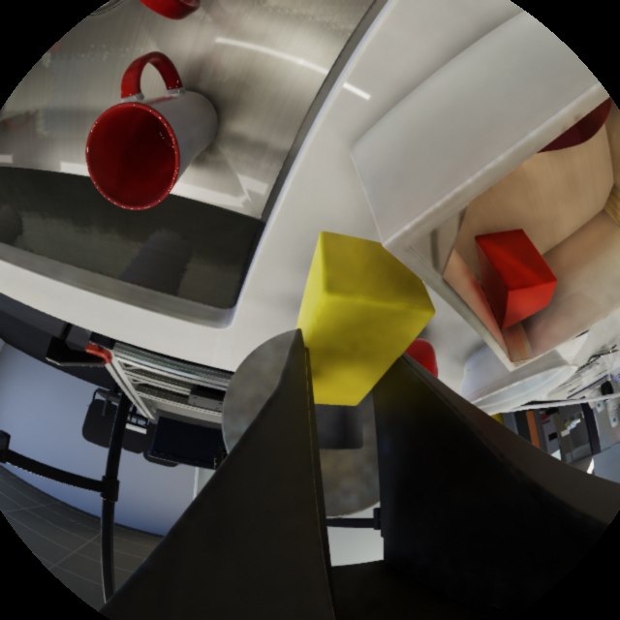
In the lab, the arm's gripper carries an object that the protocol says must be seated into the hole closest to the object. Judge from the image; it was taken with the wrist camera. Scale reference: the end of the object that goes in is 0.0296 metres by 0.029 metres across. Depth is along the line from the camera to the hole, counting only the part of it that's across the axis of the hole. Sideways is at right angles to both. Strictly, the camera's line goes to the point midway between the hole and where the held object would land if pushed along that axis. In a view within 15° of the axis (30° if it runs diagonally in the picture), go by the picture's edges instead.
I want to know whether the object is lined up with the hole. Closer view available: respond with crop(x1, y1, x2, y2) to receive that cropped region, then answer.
crop(230, 210, 490, 470)
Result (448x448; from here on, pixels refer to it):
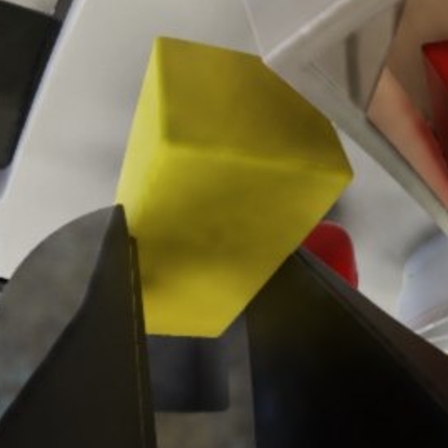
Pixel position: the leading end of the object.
(161, 282)
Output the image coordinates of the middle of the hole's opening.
(169, 353)
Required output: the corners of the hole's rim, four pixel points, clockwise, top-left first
(110, 293), (225, 300), (229, 411), (104, 409)
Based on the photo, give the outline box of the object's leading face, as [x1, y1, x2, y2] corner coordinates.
[101, 229, 219, 338]
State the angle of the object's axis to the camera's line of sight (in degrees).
31.0°
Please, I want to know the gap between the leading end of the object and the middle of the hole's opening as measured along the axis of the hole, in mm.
14.3 mm
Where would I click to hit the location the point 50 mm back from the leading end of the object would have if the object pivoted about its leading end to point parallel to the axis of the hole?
(214, 163)
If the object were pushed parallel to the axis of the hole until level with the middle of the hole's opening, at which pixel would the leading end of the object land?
(152, 301)
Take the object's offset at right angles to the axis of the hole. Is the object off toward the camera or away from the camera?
away from the camera
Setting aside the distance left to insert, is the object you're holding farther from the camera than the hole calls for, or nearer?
Farther
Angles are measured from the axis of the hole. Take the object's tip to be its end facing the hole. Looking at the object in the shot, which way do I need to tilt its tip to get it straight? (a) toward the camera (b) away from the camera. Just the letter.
b
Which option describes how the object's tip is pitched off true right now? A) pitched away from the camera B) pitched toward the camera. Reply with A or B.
B
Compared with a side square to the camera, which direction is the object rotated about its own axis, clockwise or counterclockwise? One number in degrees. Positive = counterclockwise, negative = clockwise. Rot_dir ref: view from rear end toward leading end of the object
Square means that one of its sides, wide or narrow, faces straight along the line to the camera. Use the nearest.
24.0
